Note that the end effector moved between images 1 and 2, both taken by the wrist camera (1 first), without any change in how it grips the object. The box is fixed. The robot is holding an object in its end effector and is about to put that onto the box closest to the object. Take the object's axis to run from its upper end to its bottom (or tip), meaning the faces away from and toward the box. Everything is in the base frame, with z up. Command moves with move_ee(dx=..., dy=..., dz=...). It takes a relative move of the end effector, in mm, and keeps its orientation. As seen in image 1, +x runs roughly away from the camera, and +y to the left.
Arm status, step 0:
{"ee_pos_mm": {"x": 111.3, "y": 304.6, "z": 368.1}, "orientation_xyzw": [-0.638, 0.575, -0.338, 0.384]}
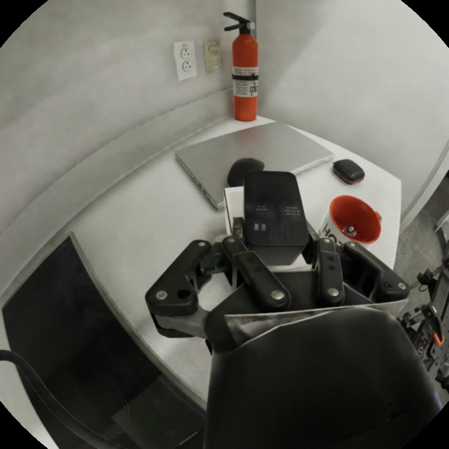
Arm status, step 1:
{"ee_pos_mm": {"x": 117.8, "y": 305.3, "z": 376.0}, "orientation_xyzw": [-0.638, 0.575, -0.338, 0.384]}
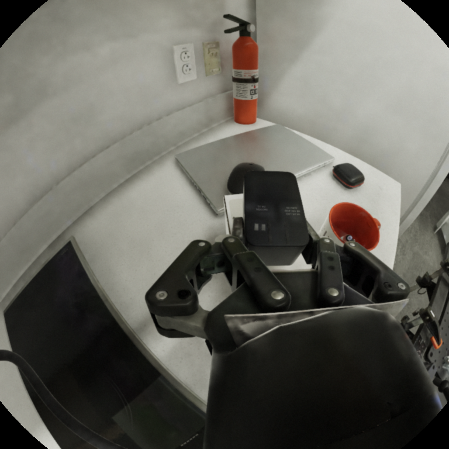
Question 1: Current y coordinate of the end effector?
305.3 mm

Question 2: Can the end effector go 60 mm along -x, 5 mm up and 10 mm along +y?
move_ee(dx=-60.0, dy=10.0, dz=5.0)

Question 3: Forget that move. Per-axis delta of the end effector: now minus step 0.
{"x": 6.5, "y": 0.7, "z": 7.9}
